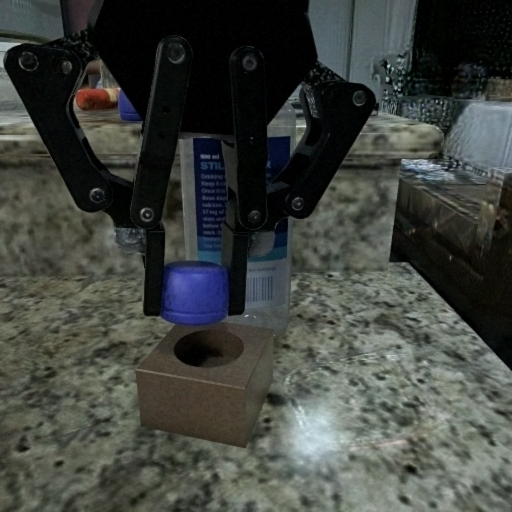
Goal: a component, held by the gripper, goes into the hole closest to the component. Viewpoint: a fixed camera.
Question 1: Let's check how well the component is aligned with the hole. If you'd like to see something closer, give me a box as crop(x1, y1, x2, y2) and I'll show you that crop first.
crop(110, 210, 320, 420)
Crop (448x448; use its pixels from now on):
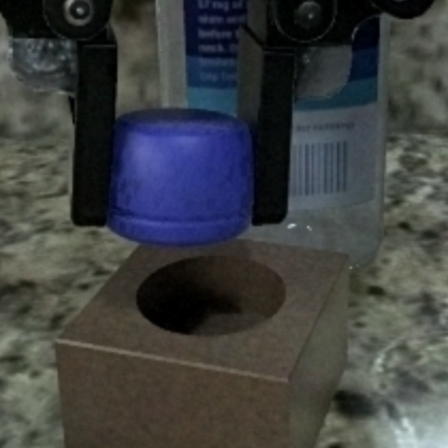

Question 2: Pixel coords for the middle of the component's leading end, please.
[177, 226]

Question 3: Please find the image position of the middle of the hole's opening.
[211, 292]

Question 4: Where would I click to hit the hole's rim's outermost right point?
[286, 288]

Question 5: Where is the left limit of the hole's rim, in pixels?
[135, 297]

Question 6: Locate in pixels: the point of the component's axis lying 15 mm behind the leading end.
[180, 156]

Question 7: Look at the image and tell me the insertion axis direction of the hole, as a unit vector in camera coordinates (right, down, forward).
[-0.01, 0.93, 0.36]

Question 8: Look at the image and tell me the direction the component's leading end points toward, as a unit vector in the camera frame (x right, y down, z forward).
[-0.07, 0.98, 0.19]

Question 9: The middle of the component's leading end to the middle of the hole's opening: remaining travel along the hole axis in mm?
18.4 mm

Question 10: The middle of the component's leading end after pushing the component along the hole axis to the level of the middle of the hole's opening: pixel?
[181, 303]

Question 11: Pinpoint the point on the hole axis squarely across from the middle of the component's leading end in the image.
[209, 217]

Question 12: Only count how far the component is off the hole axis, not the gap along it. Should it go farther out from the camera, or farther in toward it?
Farther out from the camera, 3.4 mm.

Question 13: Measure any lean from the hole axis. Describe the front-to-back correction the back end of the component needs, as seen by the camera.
Leaning toward the camera

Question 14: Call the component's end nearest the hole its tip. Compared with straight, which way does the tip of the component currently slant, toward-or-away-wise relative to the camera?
Toward the camera

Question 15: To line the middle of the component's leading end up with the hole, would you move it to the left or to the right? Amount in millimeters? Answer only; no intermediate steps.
6.6 mm right

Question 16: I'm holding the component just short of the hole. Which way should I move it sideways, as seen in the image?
Right.
